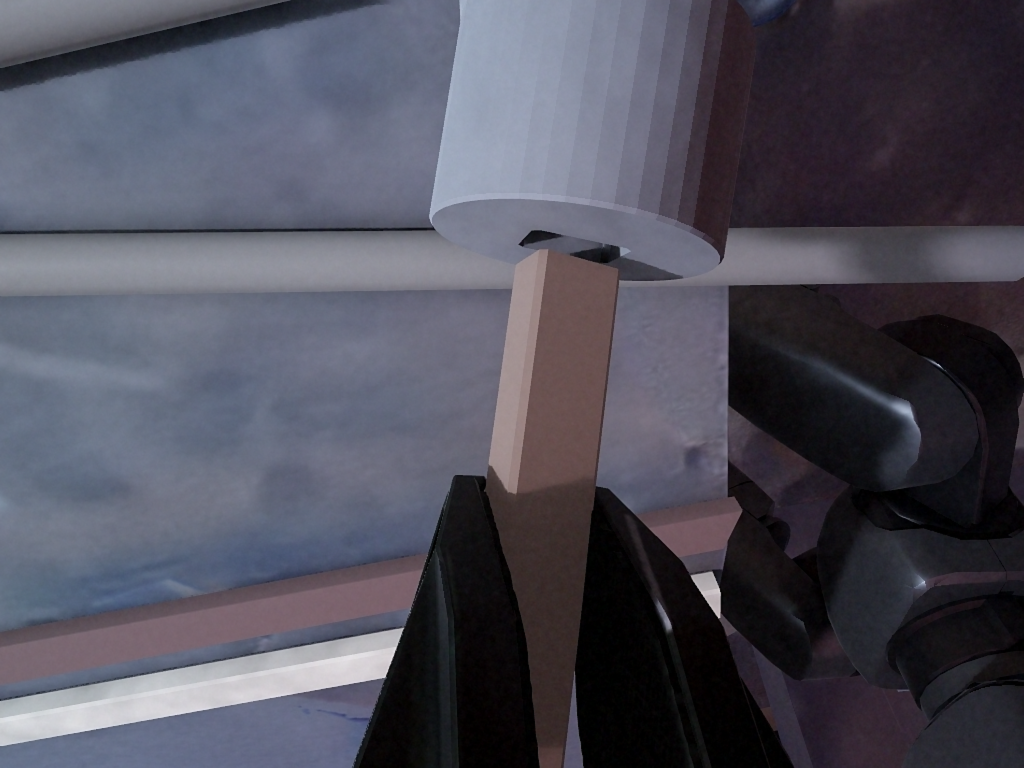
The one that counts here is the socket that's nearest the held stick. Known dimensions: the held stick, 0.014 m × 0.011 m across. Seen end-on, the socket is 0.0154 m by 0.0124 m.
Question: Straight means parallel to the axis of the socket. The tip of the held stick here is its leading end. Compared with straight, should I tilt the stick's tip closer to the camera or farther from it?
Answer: Closer to the camera.
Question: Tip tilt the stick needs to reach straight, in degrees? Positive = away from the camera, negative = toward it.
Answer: -7°
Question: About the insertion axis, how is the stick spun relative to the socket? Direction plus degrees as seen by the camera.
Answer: CW 11°
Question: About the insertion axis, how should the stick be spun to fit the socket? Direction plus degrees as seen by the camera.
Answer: CCW 11°
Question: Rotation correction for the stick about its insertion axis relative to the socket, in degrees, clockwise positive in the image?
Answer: -11
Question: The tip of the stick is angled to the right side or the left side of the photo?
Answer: It is angled to the left side.
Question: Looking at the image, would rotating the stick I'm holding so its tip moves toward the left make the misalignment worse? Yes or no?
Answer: Yes
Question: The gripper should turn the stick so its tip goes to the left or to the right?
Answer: So the tip goes to the right.
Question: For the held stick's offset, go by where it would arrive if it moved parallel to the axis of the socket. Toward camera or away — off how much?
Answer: 1.8 mm away from the camera.
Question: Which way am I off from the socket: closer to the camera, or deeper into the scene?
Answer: Deeper into the scene.
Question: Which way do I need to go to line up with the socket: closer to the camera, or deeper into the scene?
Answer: Closer to the camera.
